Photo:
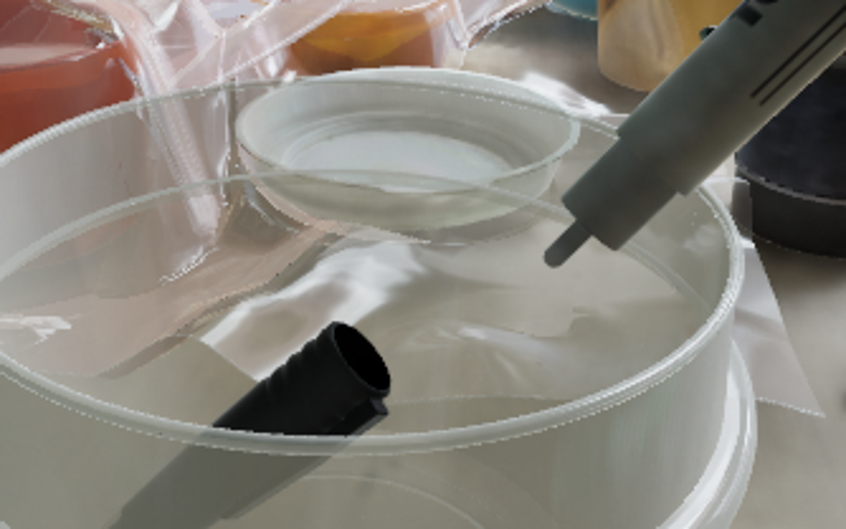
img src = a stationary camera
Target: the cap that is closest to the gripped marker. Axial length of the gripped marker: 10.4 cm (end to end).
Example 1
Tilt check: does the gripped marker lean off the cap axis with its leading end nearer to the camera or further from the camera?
further
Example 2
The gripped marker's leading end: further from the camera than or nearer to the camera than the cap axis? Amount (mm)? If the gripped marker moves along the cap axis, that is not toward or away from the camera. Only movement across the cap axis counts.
nearer, 6 mm
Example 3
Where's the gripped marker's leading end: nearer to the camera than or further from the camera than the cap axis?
nearer
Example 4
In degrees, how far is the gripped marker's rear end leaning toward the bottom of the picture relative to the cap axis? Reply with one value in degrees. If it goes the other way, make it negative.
-6
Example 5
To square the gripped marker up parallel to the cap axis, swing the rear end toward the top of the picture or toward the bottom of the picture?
down
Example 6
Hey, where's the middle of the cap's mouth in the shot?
(362, 356)
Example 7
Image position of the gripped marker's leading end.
(546, 264)
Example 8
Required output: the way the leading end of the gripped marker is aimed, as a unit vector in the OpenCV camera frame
[-0.64, 0.70, 0.32]
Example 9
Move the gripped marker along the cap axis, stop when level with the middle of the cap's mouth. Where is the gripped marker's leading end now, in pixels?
(373, 399)
